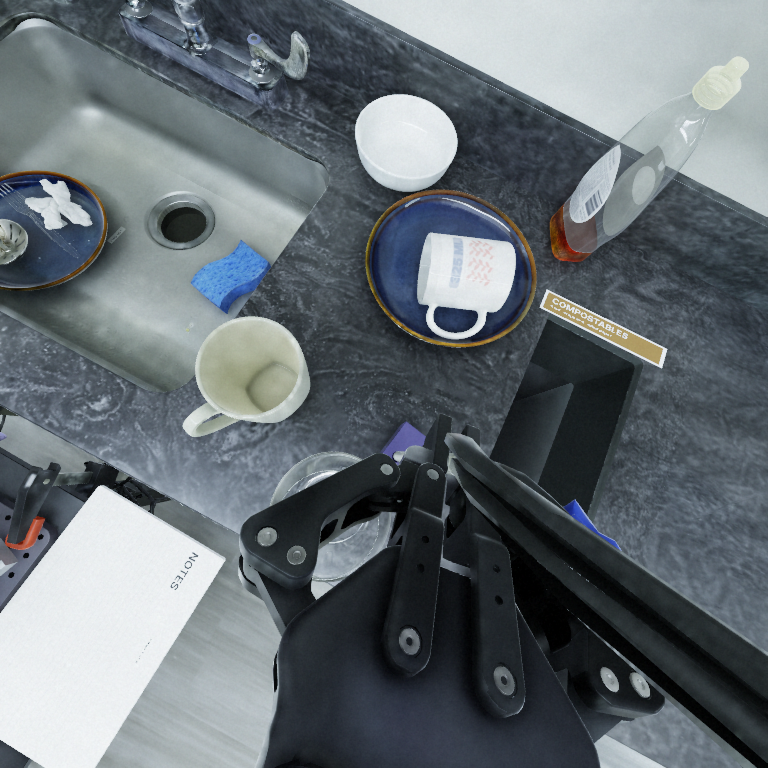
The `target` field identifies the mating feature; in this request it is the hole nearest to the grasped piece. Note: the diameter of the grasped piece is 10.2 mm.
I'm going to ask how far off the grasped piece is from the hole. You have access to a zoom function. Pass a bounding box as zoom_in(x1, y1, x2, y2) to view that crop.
zoom_in(340, 410, 440, 510)
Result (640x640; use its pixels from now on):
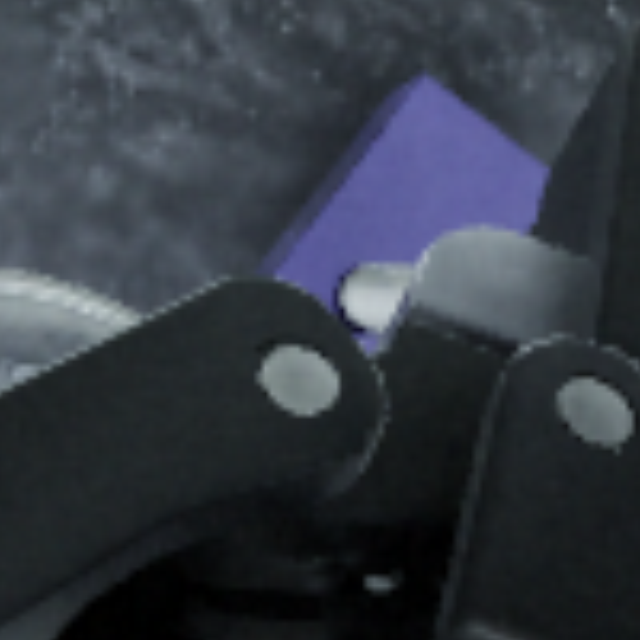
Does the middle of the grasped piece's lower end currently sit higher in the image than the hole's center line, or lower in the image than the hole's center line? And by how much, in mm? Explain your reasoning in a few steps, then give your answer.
Leading end at (372, 296), hole at (370, 300)
Gap along the axis ≈ 5.9 mm
Pushed straight in, it lands at (367, 296)
Its miss has a component of 4.2 px toward the top of the picture
Scale that way ≈ 6.13 px/mm
Offset = 4.2 / 6.13 = 0.7 mm
=> higher, 0.7 mm
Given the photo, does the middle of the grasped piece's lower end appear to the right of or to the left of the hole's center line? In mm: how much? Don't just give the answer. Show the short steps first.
Leading end at (372, 296), hole at (370, 300)
Gap along the axis ≈ 5.9 mm
Pushed straight in, it lands at (367, 296)
Its miss has a component of 2.0 px left
Scale that way ≈ 5.93 px/mm
Offset = 2.0 / 5.93 = 0.3 mm
=> left, 0.3 mm
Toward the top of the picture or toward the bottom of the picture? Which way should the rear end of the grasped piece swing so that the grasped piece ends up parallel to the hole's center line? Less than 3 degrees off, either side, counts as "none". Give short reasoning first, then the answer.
Leading end at (372, 296)
20 mm back along its center line: (389, 298)
If it were straight, that would be at (391, 296)
The difference has a component of 2.5 px toward the bottom of the picture
At about 6.61 px/mm, that's 2.5 / 6.61 = 0.4 mm
Its rear end leans asin(0.4 / 20) = 1° that way, so its leading end points toward the top of the picture
=> none
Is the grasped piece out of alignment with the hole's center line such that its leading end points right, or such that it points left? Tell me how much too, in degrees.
right, 1 degree
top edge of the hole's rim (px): (369, 263)
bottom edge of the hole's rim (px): (370, 337)
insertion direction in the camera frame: [-0.10, 0.22, 0.97]
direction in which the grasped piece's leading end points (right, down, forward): [-0.08, 0.20, 0.98]
